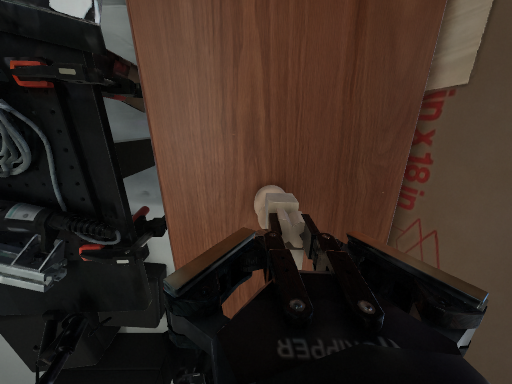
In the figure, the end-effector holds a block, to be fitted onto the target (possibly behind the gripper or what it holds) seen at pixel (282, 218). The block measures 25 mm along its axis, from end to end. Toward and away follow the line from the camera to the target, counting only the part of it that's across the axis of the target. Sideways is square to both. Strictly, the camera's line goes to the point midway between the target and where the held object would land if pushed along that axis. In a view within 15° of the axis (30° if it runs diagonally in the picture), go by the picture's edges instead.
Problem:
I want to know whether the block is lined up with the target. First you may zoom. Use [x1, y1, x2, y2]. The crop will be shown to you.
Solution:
[230, 160, 330, 260]
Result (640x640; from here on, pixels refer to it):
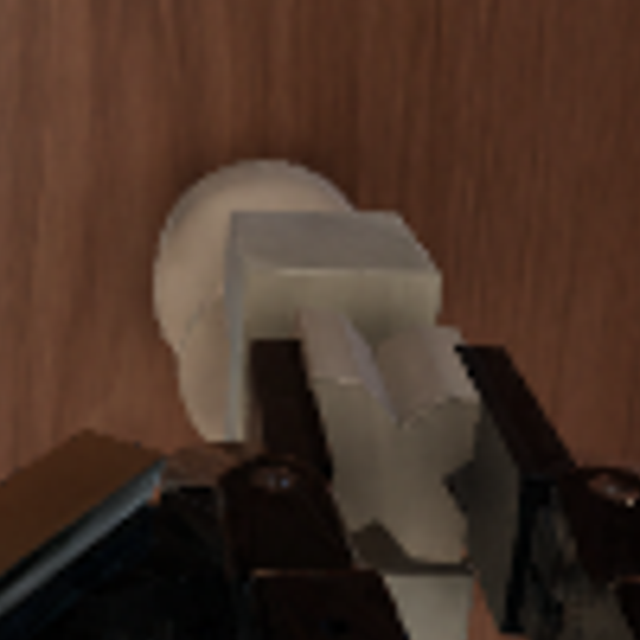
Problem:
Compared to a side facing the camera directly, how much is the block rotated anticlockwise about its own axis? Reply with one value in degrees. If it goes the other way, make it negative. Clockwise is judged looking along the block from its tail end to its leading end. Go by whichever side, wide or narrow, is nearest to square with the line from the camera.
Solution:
-28
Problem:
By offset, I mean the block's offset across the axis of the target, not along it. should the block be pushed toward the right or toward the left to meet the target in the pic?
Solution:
toward the left
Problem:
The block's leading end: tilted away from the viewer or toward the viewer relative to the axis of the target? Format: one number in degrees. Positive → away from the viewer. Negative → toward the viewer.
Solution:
+3
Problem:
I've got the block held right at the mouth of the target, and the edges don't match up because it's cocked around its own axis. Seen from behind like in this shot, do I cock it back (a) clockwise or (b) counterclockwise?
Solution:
b
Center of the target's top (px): (336, 377)
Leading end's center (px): (361, 390)
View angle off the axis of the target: 28°
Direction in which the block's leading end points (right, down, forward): [0.02, -0.28, 0.96]
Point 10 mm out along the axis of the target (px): (347, 409)
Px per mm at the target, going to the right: 6.6
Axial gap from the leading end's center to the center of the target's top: 5 mm
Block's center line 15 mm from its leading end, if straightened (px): (380, 442)
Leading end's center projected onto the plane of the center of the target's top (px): (355, 376)
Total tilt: 3°
